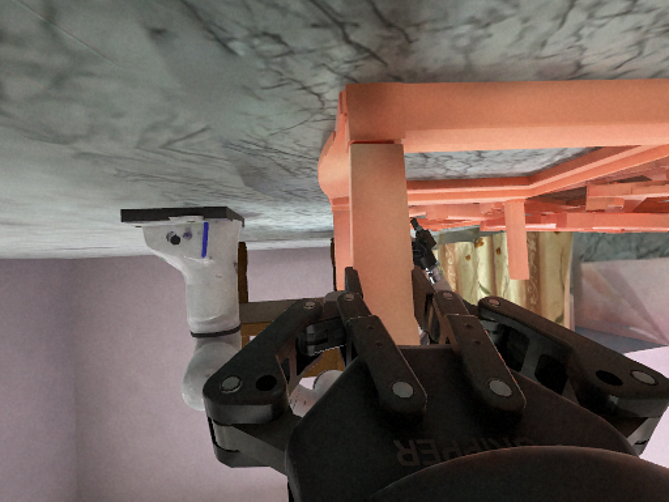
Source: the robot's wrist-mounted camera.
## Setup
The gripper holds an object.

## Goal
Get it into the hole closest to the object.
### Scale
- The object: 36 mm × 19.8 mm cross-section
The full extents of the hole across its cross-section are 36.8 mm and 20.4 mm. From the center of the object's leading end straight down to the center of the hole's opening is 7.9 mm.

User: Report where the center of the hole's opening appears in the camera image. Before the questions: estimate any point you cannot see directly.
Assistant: (374, 146)
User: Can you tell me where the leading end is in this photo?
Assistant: (374, 153)
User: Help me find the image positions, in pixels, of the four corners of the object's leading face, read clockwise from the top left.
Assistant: (349, 144), (403, 143), (397, 161), (348, 161)
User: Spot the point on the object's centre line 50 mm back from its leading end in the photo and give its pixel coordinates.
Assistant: (378, 220)
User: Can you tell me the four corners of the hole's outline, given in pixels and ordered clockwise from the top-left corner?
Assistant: (351, 141), (403, 139), (395, 151), (348, 152)
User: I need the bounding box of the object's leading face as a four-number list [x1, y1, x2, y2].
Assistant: [348, 143, 403, 161]
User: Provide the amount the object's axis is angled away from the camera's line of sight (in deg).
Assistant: 56°
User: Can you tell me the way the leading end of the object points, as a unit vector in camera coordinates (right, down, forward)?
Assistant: [-0.01, -0.97, 0.26]
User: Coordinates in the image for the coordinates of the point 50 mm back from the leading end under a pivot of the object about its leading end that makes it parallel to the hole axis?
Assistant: (378, 224)
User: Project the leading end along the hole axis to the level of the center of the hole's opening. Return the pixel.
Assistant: (374, 141)
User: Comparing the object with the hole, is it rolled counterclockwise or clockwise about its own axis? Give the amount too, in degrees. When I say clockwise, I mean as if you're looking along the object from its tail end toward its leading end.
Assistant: Counterclockwise, 3°
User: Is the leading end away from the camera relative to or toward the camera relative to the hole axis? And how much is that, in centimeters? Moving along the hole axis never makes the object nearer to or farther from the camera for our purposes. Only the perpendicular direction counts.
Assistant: Can't tell exactly from this view: probably between 1.20 cm toward and 0.20 cm toward. I'd look again from closer, or from another side.
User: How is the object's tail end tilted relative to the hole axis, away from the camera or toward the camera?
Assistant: Toward
